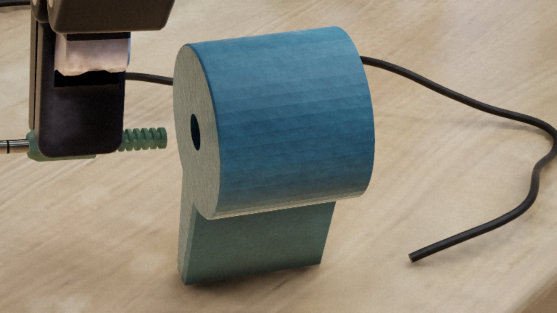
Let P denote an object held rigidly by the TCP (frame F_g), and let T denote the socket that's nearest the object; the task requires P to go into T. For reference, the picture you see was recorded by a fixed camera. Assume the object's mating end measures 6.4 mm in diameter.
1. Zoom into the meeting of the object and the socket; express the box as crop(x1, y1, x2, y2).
crop(120, 90, 230, 200)
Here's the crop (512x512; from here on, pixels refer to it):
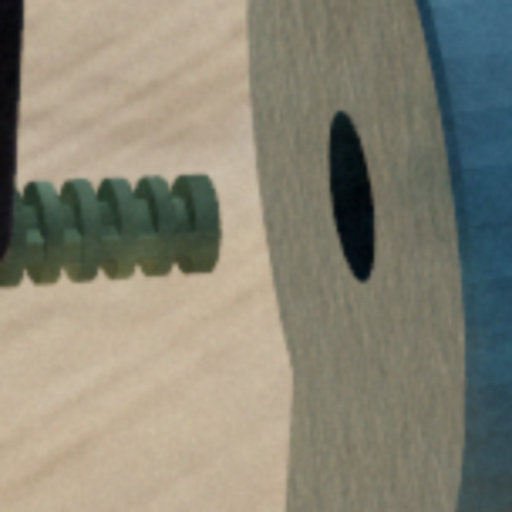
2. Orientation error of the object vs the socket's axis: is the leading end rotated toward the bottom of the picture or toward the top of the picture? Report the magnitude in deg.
4° down
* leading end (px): (208, 223)
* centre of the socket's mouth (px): (351, 196)
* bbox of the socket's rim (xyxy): [328, 110, 375, 282]
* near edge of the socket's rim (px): (372, 193)
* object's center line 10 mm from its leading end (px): (37, 232)
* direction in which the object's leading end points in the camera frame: [0.94, -0.06, 0.33]
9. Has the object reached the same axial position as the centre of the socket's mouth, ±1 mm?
no
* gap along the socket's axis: 8.6 mm
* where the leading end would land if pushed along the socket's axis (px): (354, 203)
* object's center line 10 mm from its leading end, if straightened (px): (36, 246)
